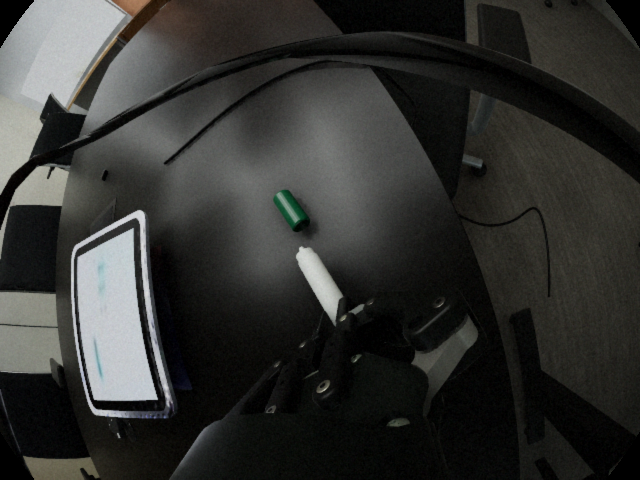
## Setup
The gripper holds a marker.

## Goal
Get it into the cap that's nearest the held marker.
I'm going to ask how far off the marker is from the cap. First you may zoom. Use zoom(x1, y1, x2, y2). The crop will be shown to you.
zoom(220, 200, 350, 330)
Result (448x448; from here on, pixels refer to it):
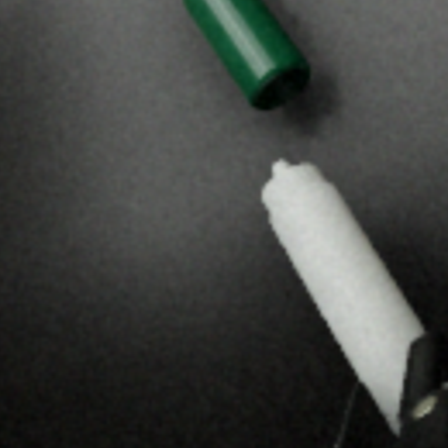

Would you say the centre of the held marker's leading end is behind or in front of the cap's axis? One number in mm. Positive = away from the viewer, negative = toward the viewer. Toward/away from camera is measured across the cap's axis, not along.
-15.4

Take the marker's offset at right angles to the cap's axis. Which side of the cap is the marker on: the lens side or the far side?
the lens side

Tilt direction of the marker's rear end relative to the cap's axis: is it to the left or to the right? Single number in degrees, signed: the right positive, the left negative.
-3

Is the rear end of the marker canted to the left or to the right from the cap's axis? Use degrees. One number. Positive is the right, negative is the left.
-3

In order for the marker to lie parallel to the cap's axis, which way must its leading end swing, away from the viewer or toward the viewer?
Toward

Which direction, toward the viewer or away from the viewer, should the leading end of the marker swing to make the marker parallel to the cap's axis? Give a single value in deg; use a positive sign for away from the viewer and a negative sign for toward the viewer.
-7
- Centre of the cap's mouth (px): (282, 88)
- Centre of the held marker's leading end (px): (277, 162)
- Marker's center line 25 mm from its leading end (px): (327, 246)
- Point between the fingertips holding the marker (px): (419, 399)
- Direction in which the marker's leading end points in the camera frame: [-0.48, -0.74, 0.48]
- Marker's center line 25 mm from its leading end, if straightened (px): (335, 247)
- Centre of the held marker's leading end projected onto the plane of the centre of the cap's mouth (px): (229, 91)
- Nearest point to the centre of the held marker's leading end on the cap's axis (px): (329, 155)
